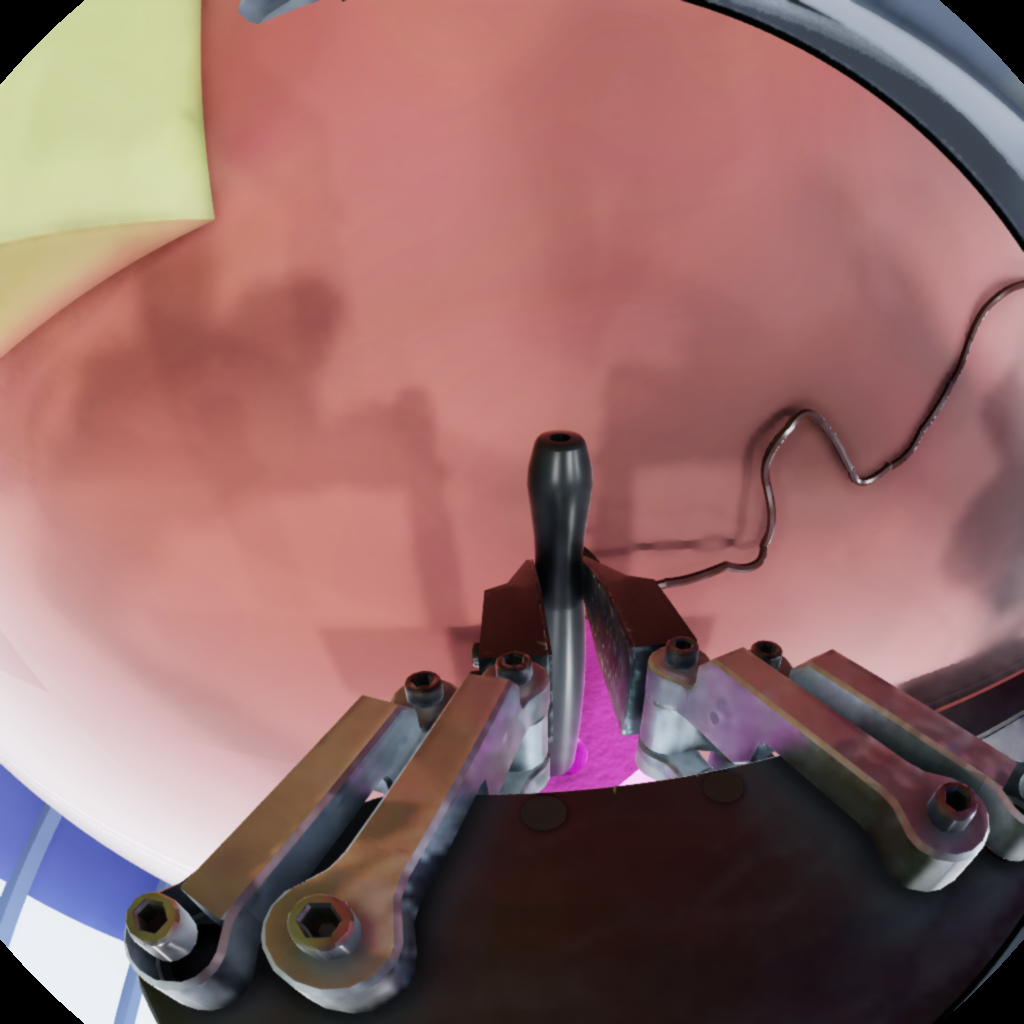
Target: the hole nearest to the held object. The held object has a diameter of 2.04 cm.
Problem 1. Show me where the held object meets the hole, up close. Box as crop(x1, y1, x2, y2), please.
crop(420, 680, 630, 890)
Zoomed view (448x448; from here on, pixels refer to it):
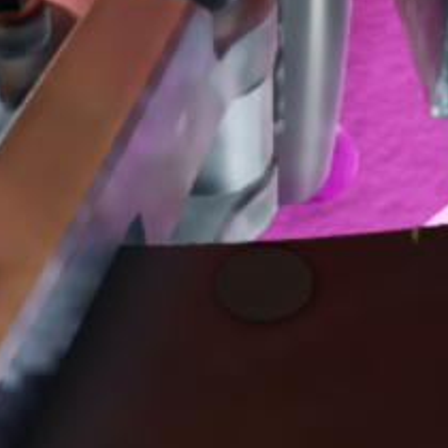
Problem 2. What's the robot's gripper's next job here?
Move the held object 5 mm to the right and 4 mm further from the camera. Then push it straight in.
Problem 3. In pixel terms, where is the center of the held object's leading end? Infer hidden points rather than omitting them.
[281, 166]
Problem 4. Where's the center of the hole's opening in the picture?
[305, 158]
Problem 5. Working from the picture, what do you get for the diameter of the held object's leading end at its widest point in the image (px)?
98
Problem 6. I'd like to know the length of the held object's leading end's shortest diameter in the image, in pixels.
82
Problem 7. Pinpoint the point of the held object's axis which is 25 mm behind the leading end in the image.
[283, 104]
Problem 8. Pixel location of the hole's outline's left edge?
[252, 156]
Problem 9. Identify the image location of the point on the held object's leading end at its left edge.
[232, 164]
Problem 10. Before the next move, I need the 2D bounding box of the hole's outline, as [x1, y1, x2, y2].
[252, 114, 358, 204]
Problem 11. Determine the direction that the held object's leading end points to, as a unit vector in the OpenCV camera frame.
[0.05, 0.85, 0.52]
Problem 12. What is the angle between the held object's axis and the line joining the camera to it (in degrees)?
28
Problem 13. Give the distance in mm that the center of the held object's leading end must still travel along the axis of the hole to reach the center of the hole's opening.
3 mm
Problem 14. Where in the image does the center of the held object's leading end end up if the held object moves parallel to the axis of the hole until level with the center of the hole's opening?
[280, 173]
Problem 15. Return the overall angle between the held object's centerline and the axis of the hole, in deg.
1
